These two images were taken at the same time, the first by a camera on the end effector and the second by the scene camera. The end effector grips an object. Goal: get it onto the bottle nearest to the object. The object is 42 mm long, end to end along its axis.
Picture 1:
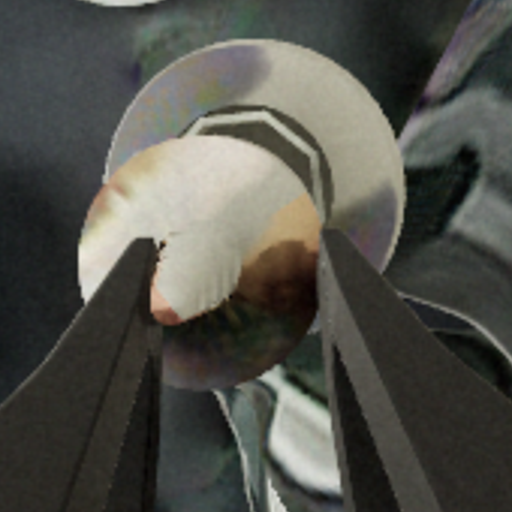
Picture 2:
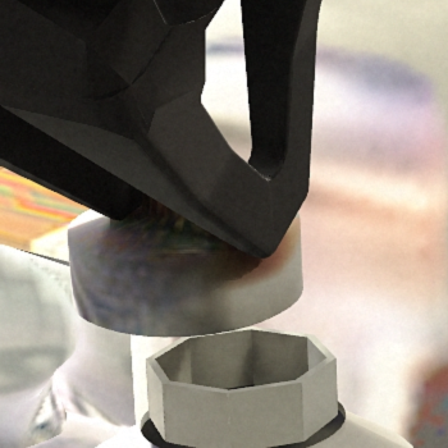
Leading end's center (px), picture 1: (210,248)
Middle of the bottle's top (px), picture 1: (240,195)
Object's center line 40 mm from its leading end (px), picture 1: (171,302)
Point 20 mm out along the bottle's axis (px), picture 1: (230,202)
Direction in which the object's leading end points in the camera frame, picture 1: [0.07, 0.09, 0.99]
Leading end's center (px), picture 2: (188,297)
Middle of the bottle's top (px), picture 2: (240,357)
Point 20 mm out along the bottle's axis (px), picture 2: (235,242)
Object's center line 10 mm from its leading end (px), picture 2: (185,239)
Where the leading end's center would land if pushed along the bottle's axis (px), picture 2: (192,369)
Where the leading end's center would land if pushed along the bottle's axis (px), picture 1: (218,239)
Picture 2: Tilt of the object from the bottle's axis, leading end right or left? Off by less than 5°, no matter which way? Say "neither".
neither
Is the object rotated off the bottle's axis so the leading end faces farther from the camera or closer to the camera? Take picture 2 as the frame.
Farther
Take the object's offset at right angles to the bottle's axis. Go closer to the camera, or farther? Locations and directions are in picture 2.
Farther.
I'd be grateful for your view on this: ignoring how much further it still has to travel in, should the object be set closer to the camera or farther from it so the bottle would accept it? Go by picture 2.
farther
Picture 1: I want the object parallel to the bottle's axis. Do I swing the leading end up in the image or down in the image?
Down
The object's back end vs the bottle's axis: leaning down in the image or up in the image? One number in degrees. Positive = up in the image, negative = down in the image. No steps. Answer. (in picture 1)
-1.7
